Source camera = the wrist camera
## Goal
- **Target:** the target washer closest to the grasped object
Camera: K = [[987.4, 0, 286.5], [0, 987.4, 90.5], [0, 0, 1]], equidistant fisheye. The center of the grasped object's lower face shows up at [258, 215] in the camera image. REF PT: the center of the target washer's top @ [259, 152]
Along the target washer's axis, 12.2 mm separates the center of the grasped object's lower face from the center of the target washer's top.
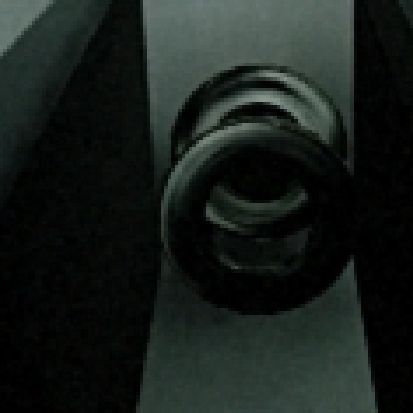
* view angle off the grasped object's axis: 12.2 deg
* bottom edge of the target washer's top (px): [259, 241]
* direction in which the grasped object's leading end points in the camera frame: [-0.02, -0.09, 1.00]
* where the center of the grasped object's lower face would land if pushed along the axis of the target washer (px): [259, 208]

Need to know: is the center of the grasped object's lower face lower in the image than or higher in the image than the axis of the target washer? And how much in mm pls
6.3 mm lower

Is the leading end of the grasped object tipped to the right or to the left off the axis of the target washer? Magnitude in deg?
Hard to tell from this view: probably between 8.0 deg left and 38.0 deg right. A closer look or another angle would help.
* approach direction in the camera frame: [-0.02, 0.07, 1.00]

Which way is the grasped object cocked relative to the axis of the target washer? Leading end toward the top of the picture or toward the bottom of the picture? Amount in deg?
Hard to tell from this view: somewhere between 33.0 deg up and 12.0 deg down. A closer look or another angle would help.
